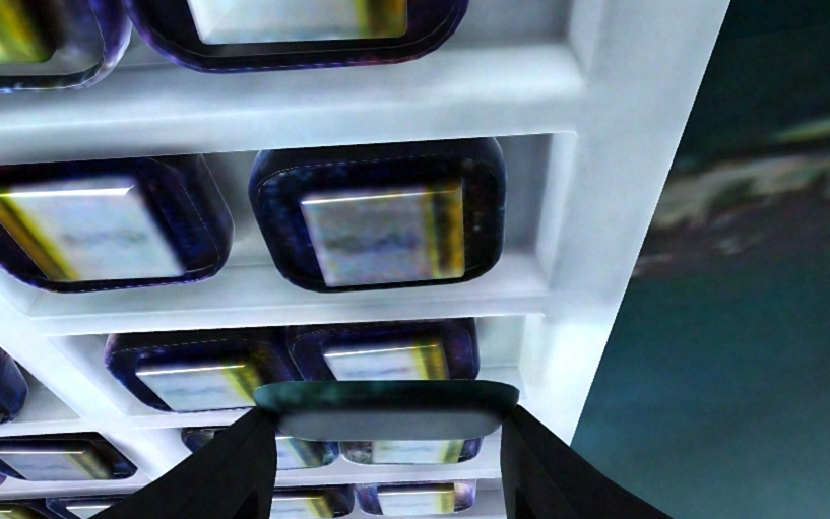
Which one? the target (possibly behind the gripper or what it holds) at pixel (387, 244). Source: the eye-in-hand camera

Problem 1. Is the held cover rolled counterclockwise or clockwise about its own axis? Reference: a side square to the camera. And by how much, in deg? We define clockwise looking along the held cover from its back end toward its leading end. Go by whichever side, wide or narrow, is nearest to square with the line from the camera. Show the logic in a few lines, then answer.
Across its leading end, its midline runs from (264, 406) to (511, 404)
Square to the camera, that would run from (264, 405) to (510, 404)
So it's rolled about 1° counterclockwise
=> 1° counterclockwise

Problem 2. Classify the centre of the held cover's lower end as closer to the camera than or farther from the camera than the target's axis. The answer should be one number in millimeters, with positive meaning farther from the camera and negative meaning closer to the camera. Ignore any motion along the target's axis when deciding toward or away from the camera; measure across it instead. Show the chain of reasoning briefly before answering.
Leading end at (387, 405), target at (387, 244)
Gap along the axis ≈ 23.3 mm
Pushed straight on, it lands at (386, 302)
Its miss has a component of 57.4 px farther from the camera
Scale that way ≈ 2.99 px/mm
Offset = 57.4 / 2.99 = 19.2 mm
=> 19.2

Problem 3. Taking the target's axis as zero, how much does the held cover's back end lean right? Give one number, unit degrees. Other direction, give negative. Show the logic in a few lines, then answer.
Leading end at (387, 405)
10 mm back along its center line: (387, 462)
If it were straight, that would be at (388, 458)
The difference has a component of 0.7 px left
At about 5.61 px/mm, that's 0.7 / 5.61 = 0.1 mm
Its back end leans asin(0.1 / 10) = 1° that way, so its leading end points right
=> -1

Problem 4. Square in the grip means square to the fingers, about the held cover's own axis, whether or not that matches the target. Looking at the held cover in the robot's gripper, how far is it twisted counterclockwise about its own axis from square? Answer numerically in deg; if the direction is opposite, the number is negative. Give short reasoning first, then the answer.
Across its leading end, its midline runs from (264, 406) to (511, 404)
Square in the fingers, that would run from (264, 406) to (511, 404)
So it's rolled about 0°
=> 0

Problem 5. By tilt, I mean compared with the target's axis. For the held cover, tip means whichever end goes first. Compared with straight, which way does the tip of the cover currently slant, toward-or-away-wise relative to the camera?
Toward the camera

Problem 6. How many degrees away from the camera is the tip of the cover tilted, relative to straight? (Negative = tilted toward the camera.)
-13°

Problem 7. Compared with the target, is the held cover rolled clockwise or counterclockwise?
Clockwise
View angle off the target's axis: 50°
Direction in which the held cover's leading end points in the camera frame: [-0.01, -0.88, 0.48]
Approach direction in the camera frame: [-0.02, -0.75, 0.67]
